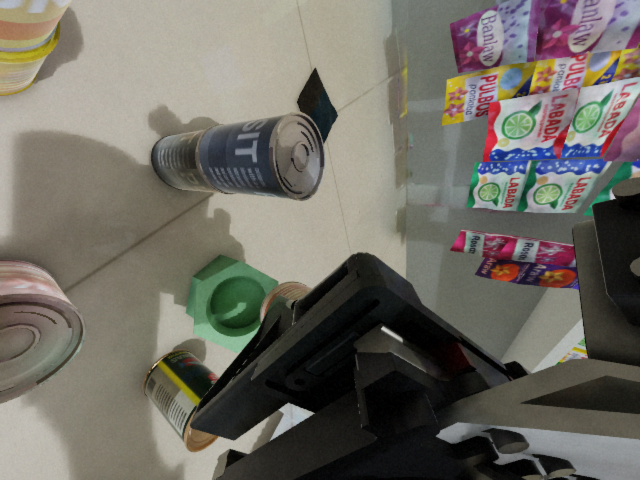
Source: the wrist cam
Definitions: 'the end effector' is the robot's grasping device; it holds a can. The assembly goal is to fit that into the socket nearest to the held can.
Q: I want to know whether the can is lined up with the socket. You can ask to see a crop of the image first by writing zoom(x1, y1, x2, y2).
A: zoom(150, 170, 410, 430)
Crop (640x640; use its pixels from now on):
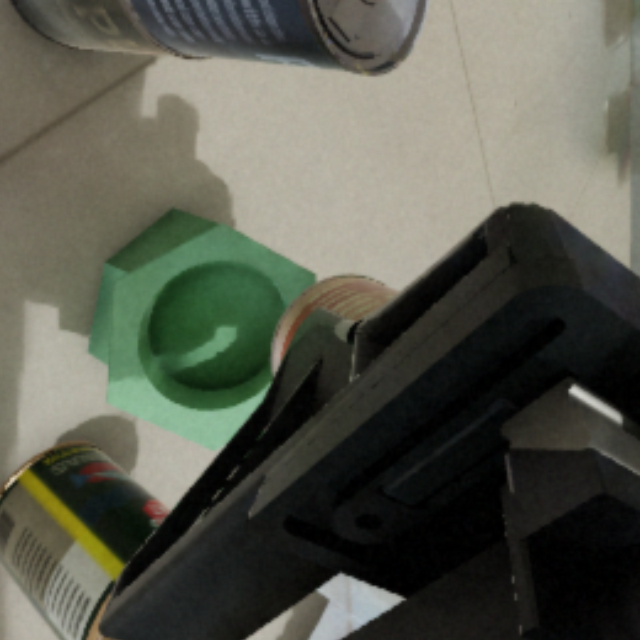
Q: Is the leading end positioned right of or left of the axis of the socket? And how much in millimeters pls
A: right, 44.0 mm
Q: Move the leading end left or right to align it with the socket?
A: left
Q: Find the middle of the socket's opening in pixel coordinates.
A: (218, 334)
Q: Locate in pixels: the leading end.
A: (345, 347)
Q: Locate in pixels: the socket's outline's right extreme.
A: (292, 330)
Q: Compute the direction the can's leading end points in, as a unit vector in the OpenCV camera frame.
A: [-0.41, 0.05, 0.91]
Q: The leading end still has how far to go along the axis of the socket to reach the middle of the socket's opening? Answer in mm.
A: Unclear when looking along the axis: roughly 21 to 47 mm. A look from the side would help.
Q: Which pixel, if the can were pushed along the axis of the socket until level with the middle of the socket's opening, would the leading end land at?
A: (328, 332)
